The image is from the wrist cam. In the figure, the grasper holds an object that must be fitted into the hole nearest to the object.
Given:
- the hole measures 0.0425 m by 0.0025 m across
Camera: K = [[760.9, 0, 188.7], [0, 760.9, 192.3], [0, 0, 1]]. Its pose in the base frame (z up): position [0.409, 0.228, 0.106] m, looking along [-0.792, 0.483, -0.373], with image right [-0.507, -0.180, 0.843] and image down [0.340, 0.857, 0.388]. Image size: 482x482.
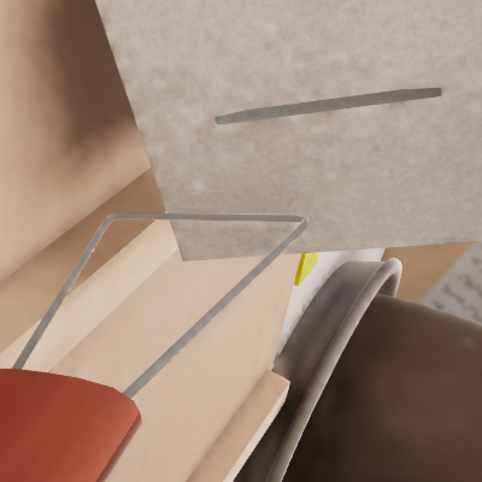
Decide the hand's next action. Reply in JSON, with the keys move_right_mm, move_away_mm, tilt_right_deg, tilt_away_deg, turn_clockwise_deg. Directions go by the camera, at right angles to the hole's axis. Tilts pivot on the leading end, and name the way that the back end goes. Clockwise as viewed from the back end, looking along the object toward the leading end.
{"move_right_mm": 15.9, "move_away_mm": -18.0, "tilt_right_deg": 12, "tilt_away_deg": -1, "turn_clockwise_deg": 1}

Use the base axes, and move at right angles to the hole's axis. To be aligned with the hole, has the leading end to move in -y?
Yes

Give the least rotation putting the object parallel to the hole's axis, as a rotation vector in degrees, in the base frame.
[2, -12, 0]

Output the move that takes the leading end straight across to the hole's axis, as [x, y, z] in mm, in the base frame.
[-3.0, -17.7, 15.9]

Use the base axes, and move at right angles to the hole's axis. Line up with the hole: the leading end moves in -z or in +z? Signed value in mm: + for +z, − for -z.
+15.9

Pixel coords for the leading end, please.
(205, 214)

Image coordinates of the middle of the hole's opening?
(323, 105)

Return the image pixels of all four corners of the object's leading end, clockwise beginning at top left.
(113, 211), (308, 212), (309, 218), (115, 216)

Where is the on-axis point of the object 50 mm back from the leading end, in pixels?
(55, 411)

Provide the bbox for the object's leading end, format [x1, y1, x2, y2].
[113, 211, 309, 218]

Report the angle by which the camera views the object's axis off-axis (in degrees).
41.5 degrees

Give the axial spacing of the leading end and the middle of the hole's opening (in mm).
18.1 mm

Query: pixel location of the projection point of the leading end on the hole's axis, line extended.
(314, 156)

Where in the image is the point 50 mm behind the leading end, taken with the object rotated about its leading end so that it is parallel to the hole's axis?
(127, 438)

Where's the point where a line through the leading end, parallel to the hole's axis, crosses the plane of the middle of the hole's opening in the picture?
(223, 162)
